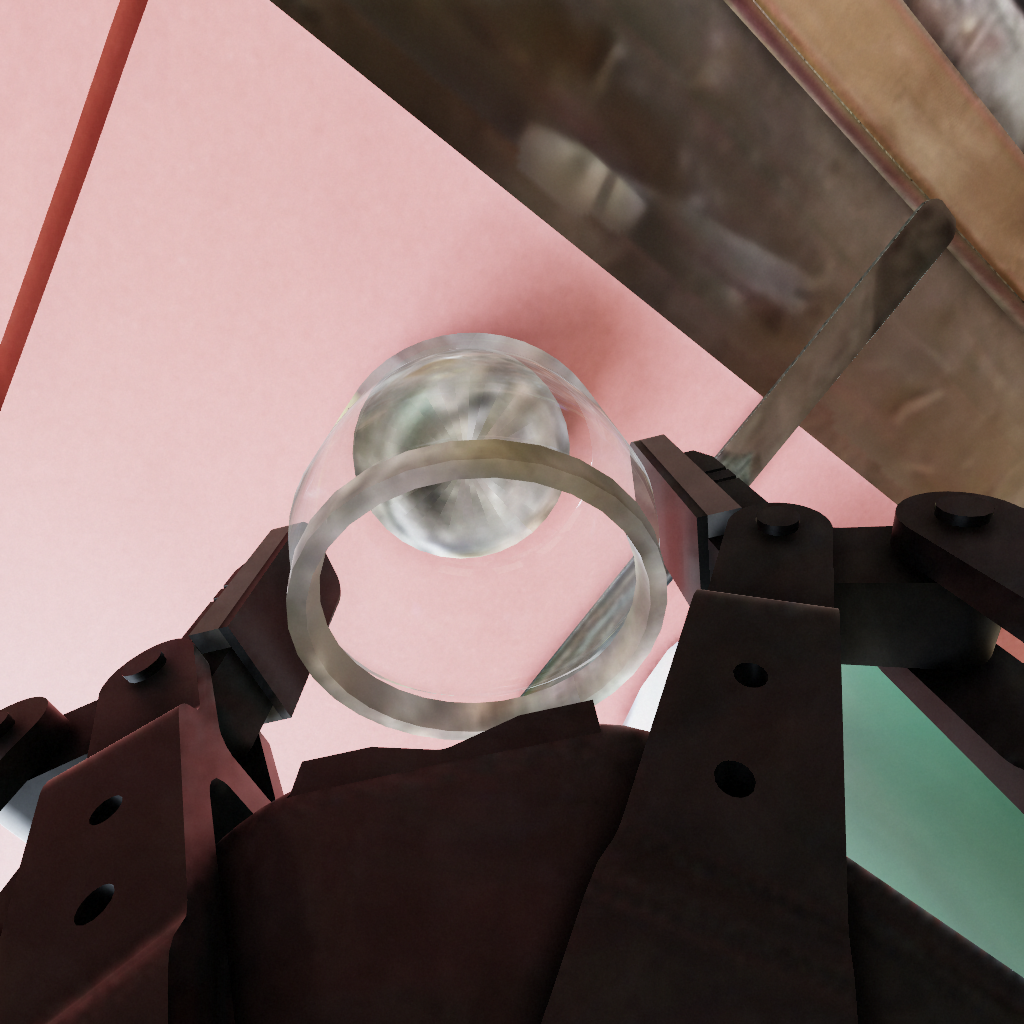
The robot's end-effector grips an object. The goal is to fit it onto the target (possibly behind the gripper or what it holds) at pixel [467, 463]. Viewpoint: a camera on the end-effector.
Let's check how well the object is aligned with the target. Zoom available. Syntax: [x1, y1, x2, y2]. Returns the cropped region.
[280, 270, 710, 700]
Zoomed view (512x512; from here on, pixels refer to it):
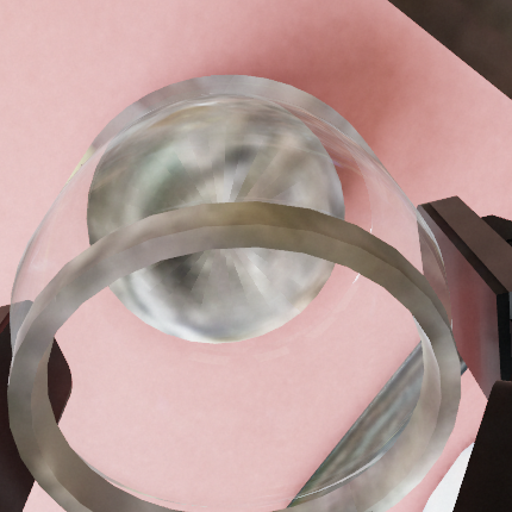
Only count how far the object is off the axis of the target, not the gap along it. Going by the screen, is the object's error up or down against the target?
The error is up on the screen.
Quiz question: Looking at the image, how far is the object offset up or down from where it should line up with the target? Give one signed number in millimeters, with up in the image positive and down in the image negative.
+0.9 mm
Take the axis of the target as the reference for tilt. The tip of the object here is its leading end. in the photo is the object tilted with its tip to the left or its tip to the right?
right
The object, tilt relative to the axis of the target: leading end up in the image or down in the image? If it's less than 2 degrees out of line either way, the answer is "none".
up
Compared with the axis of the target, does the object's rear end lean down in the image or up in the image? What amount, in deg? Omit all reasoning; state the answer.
down, 13 degrees
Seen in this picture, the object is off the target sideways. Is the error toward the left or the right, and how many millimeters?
Toward the right, 1.8 mm
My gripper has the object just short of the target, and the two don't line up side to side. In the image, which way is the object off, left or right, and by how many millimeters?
Right, 1.8 mm
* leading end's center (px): (232, 236)
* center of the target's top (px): (222, 229)
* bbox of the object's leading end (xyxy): [80, 83, 377, 352]
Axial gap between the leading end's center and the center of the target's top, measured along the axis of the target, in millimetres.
Can't tell exactly from nearly end-on: roughly 0 to 14 mm. A side view would help.
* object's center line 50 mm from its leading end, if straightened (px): (257, 306)
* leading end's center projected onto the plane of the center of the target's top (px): (229, 226)
